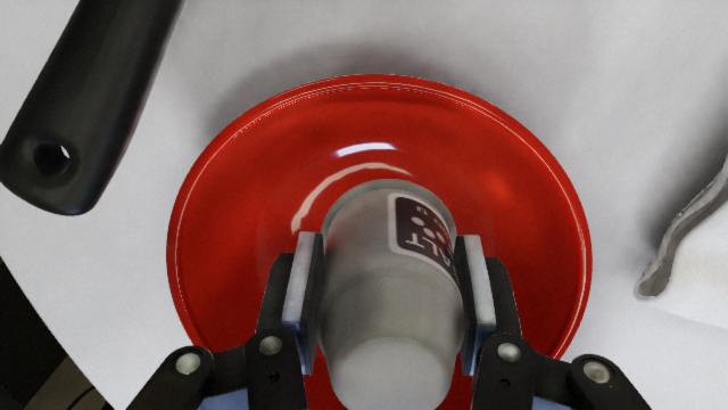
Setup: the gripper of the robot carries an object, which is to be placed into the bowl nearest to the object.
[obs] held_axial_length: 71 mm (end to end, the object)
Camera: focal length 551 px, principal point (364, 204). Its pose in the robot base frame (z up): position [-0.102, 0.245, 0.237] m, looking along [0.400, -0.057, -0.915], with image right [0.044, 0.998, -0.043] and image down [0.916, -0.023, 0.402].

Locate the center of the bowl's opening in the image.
(375, 287)
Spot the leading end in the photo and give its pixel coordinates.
(388, 240)
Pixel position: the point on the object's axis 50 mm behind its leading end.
(390, 327)
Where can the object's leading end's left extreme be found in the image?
(321, 238)
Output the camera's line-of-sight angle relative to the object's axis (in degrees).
27°
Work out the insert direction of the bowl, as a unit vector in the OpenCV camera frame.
[0.04, -0.40, 0.91]
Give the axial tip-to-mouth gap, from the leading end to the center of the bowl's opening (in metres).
0.0110 m
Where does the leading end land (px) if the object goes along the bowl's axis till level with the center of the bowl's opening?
(388, 226)
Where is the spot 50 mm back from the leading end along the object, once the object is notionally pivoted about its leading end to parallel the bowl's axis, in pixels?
(387, 328)
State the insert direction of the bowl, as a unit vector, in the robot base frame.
[0.00, 0.00, -1.00]
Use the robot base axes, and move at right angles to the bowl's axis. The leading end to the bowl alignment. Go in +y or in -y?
-y
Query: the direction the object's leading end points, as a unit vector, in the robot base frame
[0.01, -0.01, -1.00]
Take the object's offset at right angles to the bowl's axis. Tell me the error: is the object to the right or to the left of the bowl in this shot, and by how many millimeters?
To the right, 4.1 millimeters
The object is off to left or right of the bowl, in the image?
Right
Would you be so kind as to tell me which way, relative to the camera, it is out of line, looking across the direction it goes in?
Toward the camera
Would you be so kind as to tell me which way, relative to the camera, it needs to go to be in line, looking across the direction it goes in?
Away from the camera
